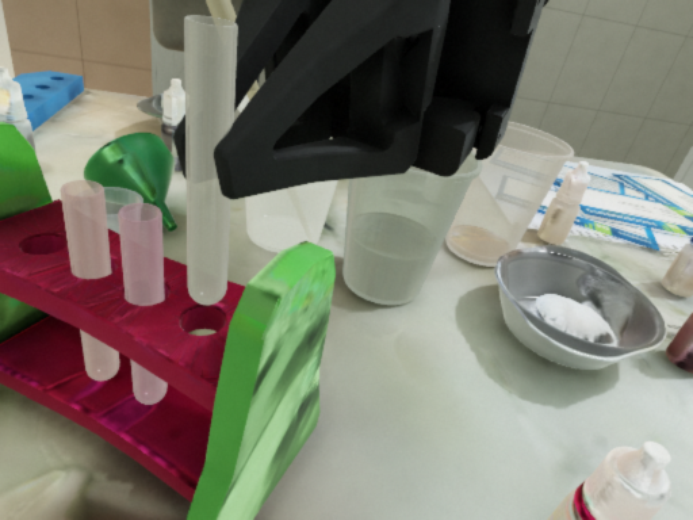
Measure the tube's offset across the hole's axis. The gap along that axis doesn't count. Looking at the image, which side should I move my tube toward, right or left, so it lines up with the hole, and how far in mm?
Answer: Left, 1 mm
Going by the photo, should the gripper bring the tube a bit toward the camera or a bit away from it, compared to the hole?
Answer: A bit toward the camera, 6 mm.
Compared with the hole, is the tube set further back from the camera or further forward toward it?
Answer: Further back
